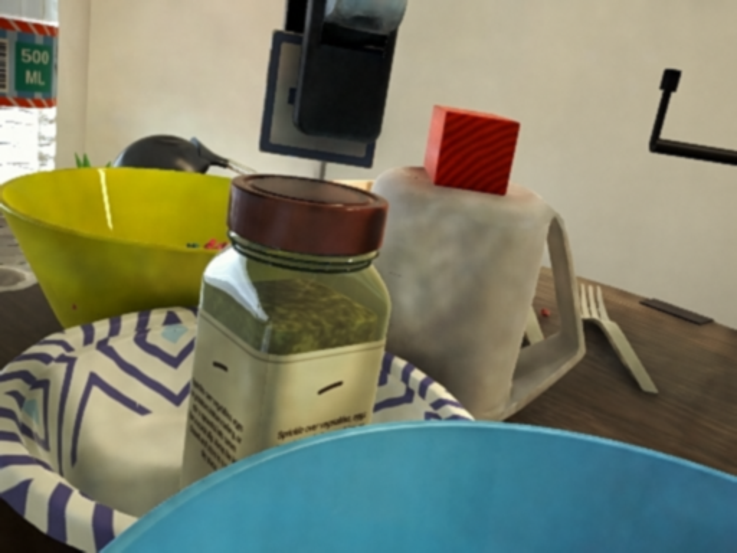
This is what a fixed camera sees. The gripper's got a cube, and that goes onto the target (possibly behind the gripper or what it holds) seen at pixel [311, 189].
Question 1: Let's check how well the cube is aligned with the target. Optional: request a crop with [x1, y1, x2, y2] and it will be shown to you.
[170, 20, 460, 310]
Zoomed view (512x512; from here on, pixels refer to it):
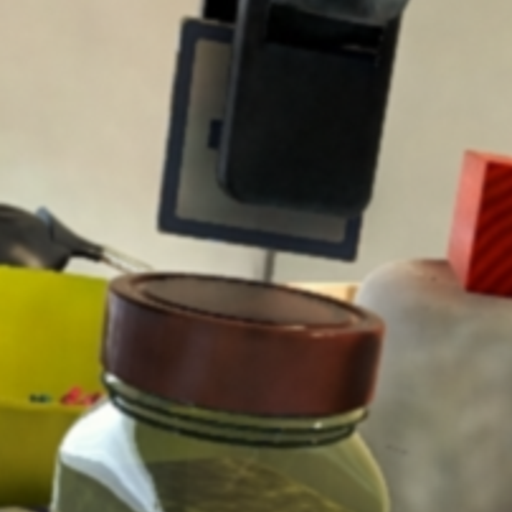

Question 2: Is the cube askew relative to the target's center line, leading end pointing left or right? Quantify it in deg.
1° left

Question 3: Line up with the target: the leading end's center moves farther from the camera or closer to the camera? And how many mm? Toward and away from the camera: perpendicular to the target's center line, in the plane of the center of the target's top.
Unclear from this view: probably between 11 mm closer and 1 mm closer. I'd look again from closer, or from another side.

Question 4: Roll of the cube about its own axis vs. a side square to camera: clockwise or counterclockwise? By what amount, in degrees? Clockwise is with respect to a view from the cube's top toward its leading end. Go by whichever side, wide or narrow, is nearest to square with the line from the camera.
2° counterclockwise
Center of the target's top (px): x=248, y=299
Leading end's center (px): x=255, y=237
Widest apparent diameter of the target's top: 283 px
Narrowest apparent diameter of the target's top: 48 px
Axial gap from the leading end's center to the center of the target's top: 9 mm
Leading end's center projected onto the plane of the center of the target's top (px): x=248, y=293
